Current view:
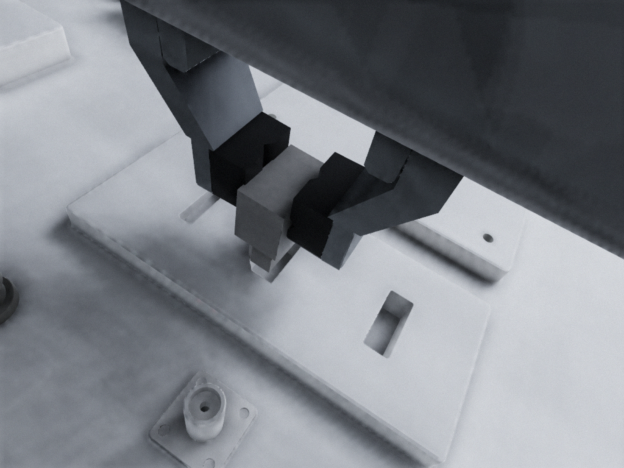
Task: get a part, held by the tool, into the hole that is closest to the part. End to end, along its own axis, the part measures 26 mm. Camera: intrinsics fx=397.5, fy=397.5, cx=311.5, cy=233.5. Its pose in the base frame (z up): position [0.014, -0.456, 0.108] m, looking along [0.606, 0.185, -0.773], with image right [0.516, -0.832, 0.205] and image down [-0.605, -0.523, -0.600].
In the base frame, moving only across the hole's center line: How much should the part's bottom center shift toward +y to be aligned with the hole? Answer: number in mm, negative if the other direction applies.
-0.1
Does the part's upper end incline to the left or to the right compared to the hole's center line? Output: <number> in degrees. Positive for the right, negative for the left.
-0.8
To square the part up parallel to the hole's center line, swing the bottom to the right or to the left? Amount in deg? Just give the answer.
Left, 0.8°
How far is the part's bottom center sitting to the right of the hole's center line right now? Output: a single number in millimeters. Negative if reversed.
-0.7
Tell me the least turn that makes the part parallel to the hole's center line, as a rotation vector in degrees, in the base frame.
[1, 0, 0]
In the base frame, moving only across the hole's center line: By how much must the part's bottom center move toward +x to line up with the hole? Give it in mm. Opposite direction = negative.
1.5
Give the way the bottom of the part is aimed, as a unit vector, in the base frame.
[0.00, -0.02, -1.00]
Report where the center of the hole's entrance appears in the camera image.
(275, 251)
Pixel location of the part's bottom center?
(274, 245)
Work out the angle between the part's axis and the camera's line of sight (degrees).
36.7°
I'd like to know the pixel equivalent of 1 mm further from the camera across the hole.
2.8
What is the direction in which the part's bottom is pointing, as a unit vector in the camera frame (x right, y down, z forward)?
[-0.19, 0.61, 0.77]
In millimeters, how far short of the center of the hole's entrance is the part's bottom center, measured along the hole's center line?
4.6 mm
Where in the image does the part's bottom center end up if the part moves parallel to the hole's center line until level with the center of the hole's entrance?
(272, 254)
